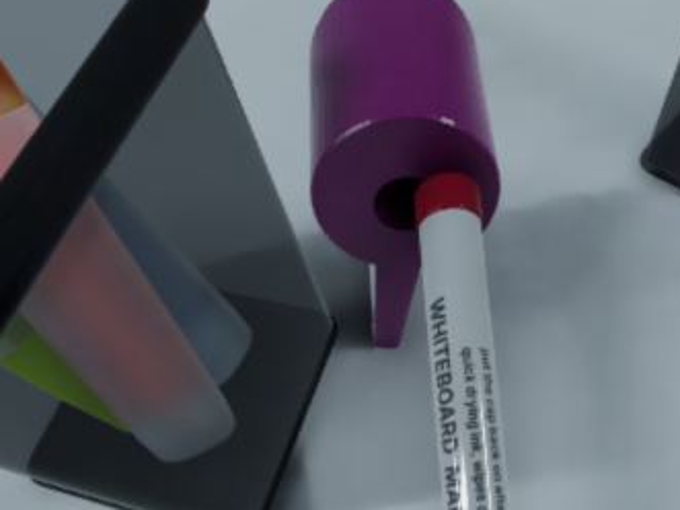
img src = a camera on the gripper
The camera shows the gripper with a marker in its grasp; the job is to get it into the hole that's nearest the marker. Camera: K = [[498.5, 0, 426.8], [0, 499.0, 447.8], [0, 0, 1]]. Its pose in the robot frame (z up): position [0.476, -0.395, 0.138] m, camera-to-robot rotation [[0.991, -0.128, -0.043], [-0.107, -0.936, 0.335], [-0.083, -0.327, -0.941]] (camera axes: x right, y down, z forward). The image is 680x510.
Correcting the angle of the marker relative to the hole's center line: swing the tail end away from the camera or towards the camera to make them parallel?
towards
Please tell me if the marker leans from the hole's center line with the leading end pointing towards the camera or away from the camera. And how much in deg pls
11° towards
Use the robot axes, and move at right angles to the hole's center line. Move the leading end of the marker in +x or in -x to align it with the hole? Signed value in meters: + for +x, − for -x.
-0.0083
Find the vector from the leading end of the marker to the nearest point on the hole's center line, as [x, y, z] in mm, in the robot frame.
[-8.3, 0.2, -3.5]
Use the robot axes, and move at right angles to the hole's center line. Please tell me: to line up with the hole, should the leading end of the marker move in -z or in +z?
-z
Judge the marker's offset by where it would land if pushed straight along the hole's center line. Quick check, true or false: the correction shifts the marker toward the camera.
False
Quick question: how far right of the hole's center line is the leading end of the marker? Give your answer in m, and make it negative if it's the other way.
0.0083
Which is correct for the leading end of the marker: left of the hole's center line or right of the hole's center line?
right
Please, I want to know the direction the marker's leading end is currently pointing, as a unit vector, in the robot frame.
[0.04, 0.98, 0.18]
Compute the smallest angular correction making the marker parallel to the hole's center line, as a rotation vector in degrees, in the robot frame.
[-11, 0, 1]
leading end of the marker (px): [446, 194]
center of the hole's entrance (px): [407, 205]
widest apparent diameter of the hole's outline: 67 px
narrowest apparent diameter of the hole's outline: 53 px
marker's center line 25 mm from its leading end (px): [457, 311]
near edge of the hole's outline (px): [402, 177]
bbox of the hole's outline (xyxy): [373, 177, 440, 230]
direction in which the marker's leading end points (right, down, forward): [-0.08, -0.98, 0.15]
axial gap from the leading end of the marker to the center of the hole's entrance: 0.0019 m
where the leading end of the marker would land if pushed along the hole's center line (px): [445, 186]
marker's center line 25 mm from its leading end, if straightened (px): [459, 298]
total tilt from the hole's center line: 11°
